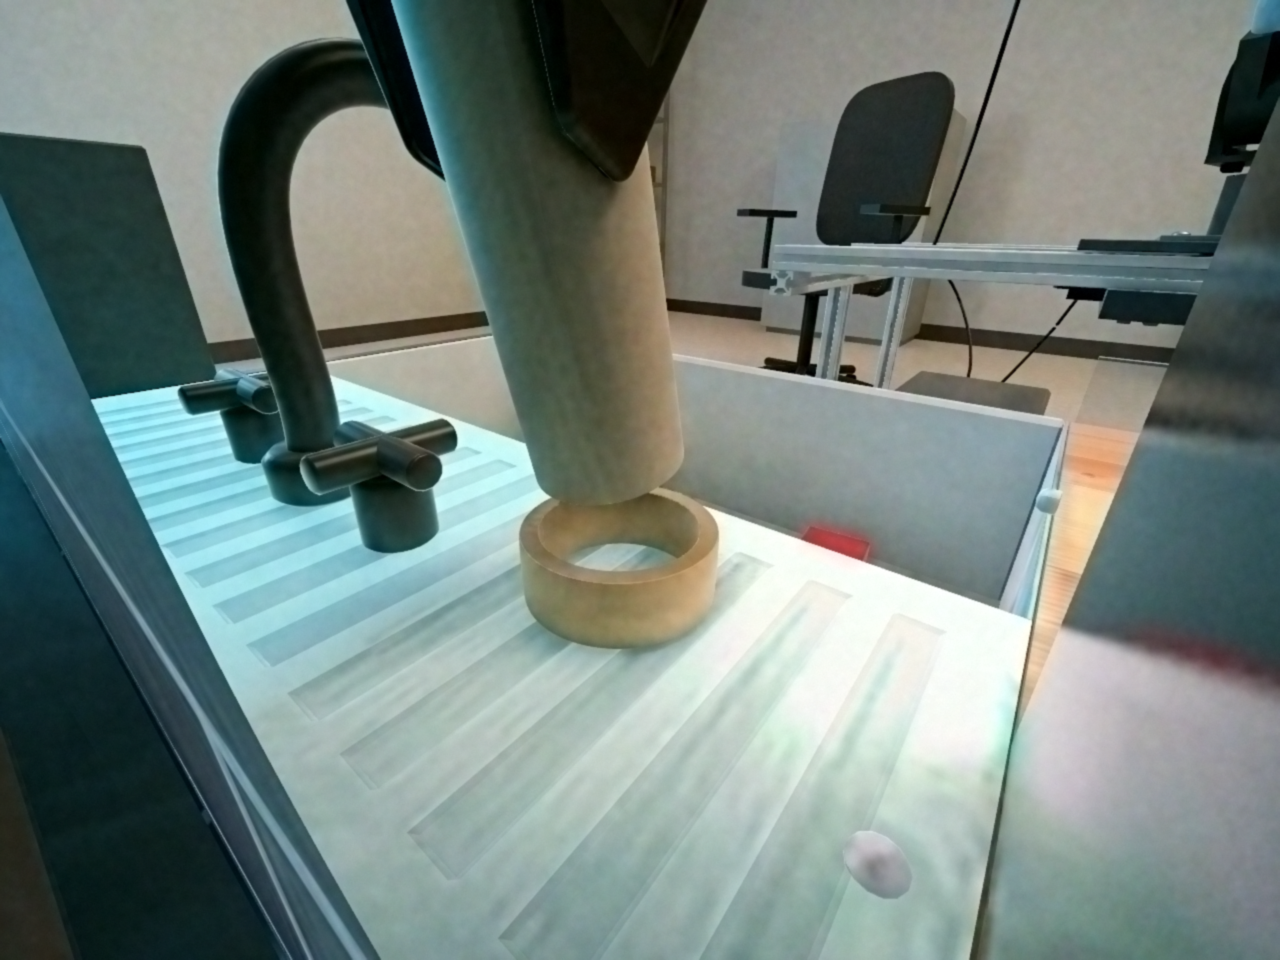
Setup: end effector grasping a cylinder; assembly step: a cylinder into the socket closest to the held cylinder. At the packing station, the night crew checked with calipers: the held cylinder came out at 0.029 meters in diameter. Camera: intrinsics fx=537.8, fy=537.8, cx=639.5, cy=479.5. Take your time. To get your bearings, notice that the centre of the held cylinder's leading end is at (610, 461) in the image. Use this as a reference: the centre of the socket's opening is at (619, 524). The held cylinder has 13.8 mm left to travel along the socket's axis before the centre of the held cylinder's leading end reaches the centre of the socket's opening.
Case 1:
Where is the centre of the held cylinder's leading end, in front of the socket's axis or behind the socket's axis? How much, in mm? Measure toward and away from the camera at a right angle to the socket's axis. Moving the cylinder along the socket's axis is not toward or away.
Behind, 0.6 mm

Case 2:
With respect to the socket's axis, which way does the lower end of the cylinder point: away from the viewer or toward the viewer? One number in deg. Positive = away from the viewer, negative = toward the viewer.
8

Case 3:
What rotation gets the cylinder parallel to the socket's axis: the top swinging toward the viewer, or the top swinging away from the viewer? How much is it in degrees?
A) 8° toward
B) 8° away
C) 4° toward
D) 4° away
B

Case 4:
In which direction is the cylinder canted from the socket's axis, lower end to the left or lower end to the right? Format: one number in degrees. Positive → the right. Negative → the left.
10

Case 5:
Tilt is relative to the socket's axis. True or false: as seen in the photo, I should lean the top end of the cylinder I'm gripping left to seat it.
False

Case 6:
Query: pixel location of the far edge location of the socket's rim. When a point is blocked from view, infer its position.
(618, 489)

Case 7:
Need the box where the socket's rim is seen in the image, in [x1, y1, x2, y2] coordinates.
[538, 490, 699, 569]

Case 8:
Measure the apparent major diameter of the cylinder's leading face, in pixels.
150 px

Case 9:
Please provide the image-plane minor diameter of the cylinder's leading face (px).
76 px

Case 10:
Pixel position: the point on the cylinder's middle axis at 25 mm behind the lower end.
(584, 337)

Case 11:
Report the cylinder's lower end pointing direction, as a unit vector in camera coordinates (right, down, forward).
[0.15, 0.83, 0.54]

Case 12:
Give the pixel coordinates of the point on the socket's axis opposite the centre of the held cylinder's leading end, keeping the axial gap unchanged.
(619, 462)

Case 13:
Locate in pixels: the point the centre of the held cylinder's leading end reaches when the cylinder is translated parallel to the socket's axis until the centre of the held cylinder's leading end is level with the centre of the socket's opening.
(610, 523)
